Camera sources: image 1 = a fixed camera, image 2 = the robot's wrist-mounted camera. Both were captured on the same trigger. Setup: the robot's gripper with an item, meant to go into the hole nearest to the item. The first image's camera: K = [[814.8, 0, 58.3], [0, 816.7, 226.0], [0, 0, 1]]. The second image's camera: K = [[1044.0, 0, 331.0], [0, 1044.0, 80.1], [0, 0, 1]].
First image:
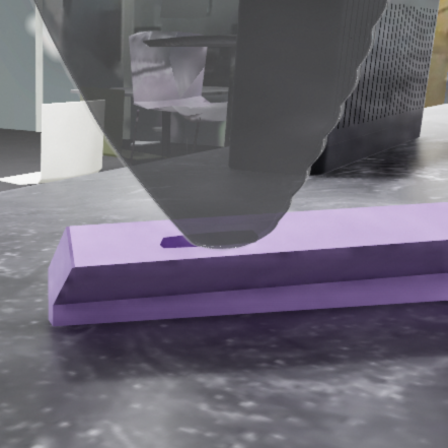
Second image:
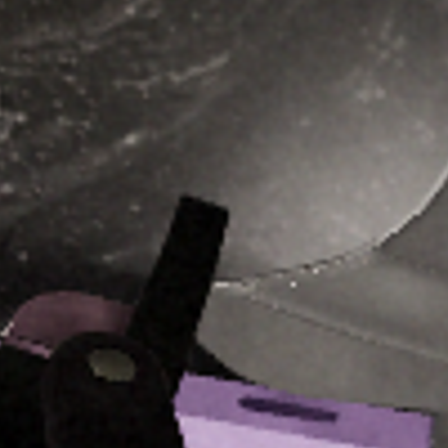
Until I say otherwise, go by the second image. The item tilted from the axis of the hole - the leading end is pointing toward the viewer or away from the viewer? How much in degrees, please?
19° away

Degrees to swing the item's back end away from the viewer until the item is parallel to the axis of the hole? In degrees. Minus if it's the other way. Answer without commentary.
19

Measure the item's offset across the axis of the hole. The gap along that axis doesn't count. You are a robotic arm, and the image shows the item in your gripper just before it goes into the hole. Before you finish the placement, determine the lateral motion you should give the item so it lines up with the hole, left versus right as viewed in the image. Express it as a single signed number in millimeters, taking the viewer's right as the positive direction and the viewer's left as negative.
+1.9 mm

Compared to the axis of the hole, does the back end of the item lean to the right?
yes

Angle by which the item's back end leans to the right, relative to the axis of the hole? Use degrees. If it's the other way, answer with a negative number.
11

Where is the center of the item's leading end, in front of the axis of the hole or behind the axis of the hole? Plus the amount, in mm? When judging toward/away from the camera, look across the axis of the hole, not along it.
4.9 mm behind

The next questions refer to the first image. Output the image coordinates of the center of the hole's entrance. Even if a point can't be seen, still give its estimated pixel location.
(209, 239)

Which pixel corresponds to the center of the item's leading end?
(233, 247)

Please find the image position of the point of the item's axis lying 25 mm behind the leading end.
(231, 188)

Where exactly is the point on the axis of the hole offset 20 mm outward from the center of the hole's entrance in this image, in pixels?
(240, 205)

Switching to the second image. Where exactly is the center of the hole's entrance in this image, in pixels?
(288, 410)

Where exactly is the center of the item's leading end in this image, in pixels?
(274, 387)

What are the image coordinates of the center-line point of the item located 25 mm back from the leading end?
(294, 373)

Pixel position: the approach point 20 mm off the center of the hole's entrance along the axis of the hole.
(280, 376)

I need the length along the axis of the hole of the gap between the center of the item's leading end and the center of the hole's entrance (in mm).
3.2

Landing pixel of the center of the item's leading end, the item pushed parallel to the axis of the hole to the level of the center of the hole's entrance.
(275, 392)

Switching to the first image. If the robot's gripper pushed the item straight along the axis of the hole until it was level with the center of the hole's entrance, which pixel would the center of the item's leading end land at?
(228, 252)

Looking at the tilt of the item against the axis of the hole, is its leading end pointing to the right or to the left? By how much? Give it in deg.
20° right

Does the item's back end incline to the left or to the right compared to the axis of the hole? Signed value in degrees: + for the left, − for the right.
20
